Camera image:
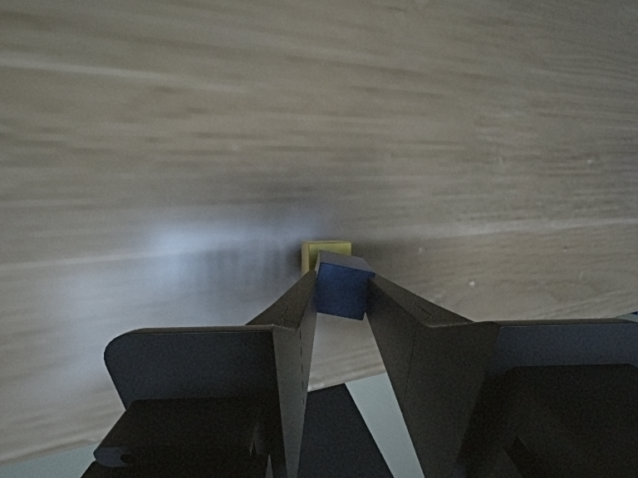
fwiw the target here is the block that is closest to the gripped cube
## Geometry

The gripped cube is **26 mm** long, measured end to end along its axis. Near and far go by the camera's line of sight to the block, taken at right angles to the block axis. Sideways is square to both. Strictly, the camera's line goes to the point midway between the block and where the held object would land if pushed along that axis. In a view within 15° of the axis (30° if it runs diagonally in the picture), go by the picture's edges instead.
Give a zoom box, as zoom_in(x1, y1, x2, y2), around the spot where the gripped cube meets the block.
zoom_in(280, 220, 380, 320)
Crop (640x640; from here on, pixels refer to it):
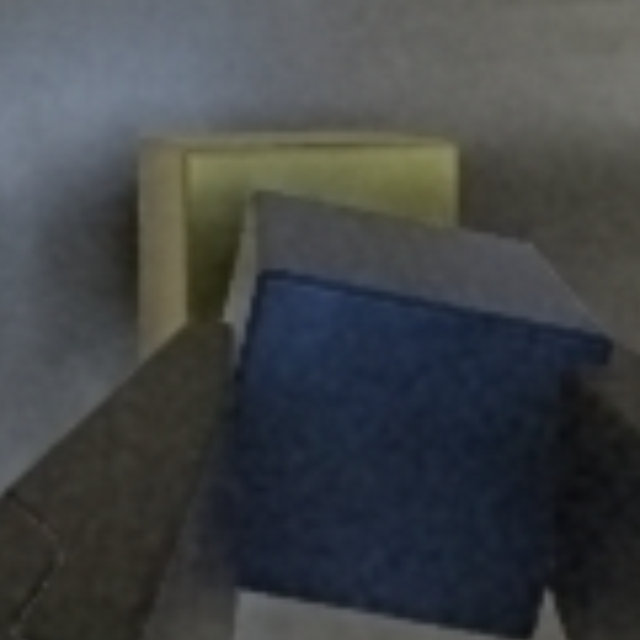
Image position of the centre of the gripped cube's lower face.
(363, 341)
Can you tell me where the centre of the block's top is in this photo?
(327, 286)
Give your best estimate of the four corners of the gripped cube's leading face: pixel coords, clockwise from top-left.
(252, 185), (534, 242), (470, 490), (196, 438)
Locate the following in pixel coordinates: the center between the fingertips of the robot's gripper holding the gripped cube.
(357, 382)
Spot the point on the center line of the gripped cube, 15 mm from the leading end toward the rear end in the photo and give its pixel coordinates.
(383, 405)
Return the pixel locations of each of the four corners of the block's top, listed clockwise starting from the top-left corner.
(183, 146), (462, 139), (463, 418), (186, 439)
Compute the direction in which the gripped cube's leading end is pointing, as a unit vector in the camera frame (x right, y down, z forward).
[-0.02, -0.18, 0.98]
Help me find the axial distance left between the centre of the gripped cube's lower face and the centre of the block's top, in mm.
8
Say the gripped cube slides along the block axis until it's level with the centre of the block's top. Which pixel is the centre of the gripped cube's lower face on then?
(337, 325)
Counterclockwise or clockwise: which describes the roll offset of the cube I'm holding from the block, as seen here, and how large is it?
Clockwise, 11.5°.
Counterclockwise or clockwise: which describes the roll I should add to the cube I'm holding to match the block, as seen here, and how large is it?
Counterclockwise, 11.5°.
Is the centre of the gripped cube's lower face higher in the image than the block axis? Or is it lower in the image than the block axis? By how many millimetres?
3 mm lower
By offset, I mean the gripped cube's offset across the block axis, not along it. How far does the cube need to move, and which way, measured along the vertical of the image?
3 mm toward the top
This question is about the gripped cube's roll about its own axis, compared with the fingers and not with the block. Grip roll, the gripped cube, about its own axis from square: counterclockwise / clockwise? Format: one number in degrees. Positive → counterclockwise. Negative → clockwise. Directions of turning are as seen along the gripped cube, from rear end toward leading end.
-12.8
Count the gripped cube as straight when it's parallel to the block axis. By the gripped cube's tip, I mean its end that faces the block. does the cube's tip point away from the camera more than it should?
yes
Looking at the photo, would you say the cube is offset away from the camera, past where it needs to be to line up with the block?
Yes
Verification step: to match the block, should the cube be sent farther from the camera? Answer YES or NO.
NO
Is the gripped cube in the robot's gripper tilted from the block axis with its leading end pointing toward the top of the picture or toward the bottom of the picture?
up
